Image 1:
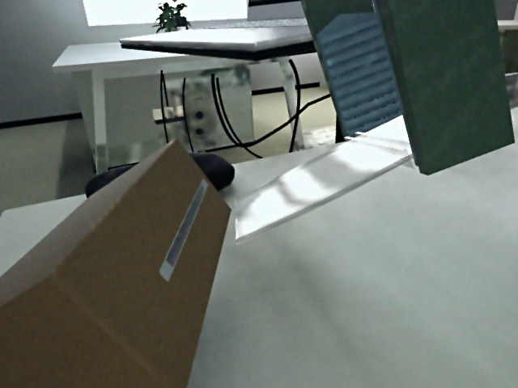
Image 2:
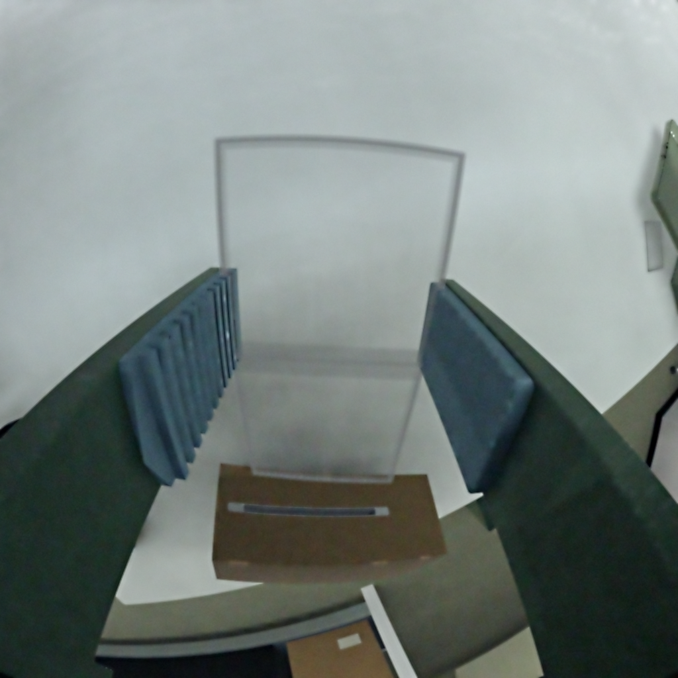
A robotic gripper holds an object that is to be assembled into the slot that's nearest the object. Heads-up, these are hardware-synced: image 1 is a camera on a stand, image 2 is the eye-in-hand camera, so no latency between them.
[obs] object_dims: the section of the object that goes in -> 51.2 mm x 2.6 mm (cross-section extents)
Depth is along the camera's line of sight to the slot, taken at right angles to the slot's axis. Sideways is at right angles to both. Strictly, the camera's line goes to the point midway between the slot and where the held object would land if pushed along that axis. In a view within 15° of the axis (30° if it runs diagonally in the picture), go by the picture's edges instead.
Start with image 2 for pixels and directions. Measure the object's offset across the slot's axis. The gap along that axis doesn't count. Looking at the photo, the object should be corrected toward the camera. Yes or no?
Yes

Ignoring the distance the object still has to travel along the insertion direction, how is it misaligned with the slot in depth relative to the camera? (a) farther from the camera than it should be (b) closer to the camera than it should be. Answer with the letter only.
a

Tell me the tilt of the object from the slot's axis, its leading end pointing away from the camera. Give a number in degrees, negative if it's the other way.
-1

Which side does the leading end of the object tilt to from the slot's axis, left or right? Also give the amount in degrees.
right, 15°

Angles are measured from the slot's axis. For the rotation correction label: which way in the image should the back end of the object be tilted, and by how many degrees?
Right, 15°

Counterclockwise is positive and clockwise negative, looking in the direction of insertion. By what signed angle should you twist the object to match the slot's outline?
+8°

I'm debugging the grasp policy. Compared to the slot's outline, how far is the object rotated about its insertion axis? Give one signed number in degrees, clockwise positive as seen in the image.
8°
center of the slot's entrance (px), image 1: (189, 218)
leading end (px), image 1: (233, 218)
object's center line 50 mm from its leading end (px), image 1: (368, 151)
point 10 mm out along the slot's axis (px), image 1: (213, 204)
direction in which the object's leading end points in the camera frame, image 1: [-0.90, 0.45, 0.02]
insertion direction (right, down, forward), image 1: [-0.83, 0.48, 0.26]
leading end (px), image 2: (322, 480)
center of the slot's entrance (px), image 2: (312, 511)
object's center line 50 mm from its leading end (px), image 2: (327, 372)
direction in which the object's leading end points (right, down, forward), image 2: [-0.06, 0.85, 0.53]
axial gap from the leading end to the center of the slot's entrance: 13.3 mm
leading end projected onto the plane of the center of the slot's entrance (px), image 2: (314, 494)
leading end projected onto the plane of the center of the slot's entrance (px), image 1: (202, 236)
